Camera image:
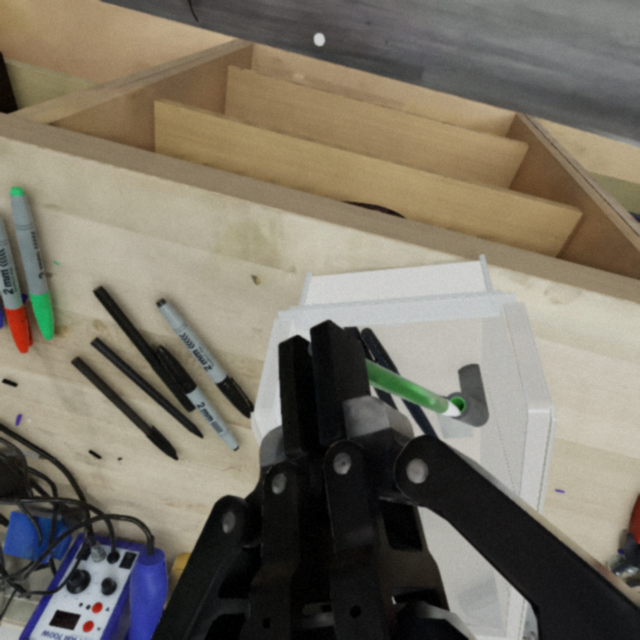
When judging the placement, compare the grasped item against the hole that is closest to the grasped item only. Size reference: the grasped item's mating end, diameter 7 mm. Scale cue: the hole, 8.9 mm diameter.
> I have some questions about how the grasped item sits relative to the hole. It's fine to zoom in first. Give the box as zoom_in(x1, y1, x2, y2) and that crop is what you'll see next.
zoom_in(420, 350, 520, 450)
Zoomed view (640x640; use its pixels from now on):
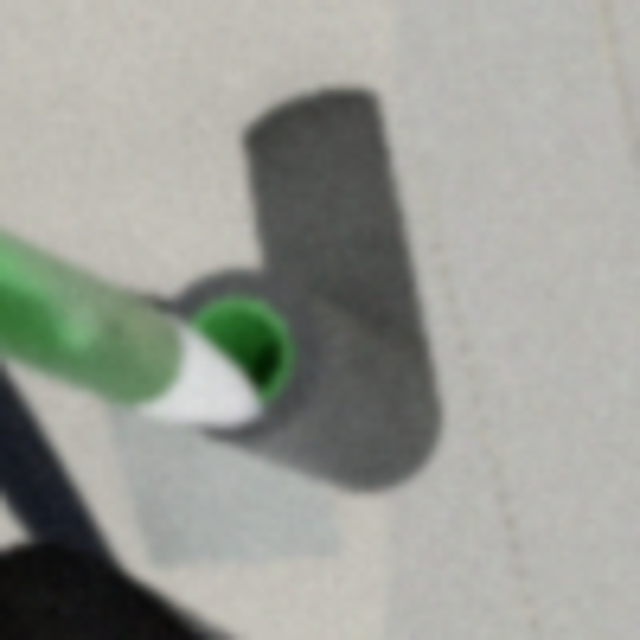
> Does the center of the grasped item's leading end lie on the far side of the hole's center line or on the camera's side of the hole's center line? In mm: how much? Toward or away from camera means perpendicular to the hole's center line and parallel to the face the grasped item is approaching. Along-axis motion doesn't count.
Camera's side, 9.6 mm
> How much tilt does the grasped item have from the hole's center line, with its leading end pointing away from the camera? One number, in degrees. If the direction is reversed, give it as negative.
+1
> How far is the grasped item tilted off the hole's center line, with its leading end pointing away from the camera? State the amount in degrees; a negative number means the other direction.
+1
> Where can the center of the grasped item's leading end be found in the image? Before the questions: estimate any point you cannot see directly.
(253, 409)
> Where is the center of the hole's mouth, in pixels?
(236, 353)
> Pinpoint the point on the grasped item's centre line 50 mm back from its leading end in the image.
(50, 316)
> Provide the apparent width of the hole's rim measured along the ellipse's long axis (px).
93 px
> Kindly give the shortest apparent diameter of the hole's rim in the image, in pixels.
91 px
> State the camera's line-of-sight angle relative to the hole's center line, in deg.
20°
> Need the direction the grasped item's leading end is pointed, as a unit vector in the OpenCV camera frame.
[0.55, 0.30, 0.78]
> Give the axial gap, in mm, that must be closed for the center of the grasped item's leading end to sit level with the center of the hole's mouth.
16.6 mm
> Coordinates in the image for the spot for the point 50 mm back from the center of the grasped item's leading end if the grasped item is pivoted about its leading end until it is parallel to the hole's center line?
(35, 313)
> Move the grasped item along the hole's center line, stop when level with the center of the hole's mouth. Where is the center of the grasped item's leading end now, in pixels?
(311, 434)
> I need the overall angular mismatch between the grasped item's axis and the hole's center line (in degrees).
1°
